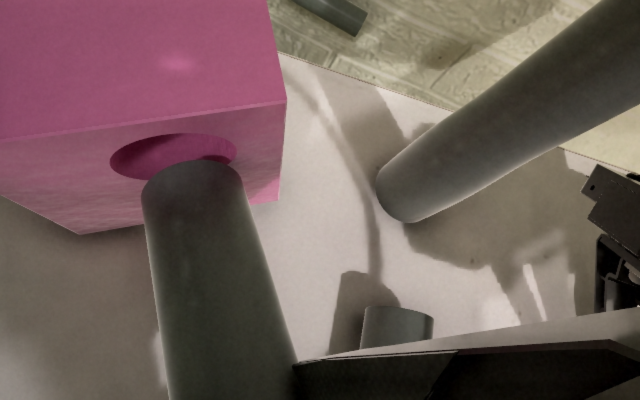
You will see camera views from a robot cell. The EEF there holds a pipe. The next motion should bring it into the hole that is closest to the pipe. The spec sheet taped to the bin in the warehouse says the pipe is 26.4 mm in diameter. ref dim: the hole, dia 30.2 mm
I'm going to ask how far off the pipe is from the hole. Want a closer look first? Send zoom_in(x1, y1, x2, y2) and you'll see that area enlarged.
zoom_in(0, 20, 380, 400)
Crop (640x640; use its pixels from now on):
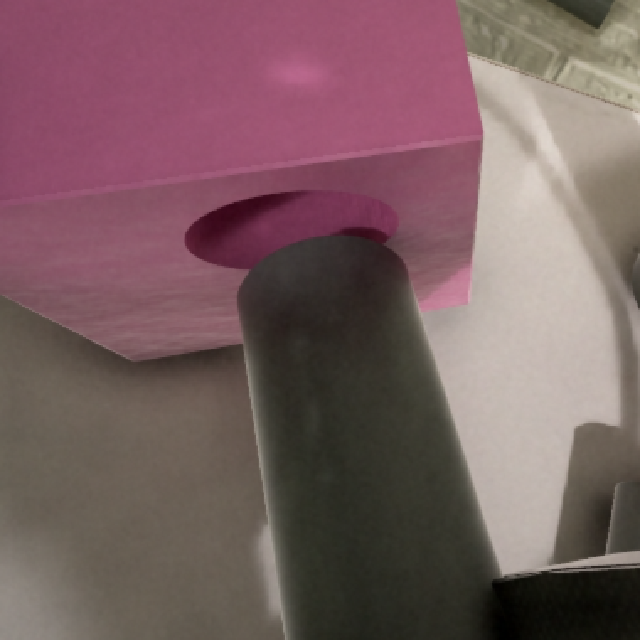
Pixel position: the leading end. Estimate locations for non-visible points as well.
x=326, y=292
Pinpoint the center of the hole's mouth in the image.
x=296, y=234
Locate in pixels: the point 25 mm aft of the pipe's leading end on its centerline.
x=356, y=428
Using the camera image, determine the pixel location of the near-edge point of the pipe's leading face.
x=316, y=235
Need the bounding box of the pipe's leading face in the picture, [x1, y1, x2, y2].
[236, 233, 408, 343]
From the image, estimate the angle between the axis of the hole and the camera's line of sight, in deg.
68
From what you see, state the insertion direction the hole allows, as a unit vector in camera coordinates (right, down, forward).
[-0.21, -0.95, 0.24]
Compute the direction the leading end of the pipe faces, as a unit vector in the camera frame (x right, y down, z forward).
[-0.33, -0.77, 0.55]
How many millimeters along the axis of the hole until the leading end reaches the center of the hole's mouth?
6 mm
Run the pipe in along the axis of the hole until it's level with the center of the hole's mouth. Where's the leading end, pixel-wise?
x=320, y=254
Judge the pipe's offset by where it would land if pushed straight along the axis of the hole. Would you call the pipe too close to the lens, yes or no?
No
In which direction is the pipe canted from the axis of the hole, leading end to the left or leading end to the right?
left
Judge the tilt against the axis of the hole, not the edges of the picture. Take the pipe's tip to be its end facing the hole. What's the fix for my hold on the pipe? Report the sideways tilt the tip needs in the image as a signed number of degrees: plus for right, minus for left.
3°
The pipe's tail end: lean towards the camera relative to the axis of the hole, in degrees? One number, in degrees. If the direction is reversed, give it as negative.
22
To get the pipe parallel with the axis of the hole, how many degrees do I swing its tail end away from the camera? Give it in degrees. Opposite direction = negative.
22
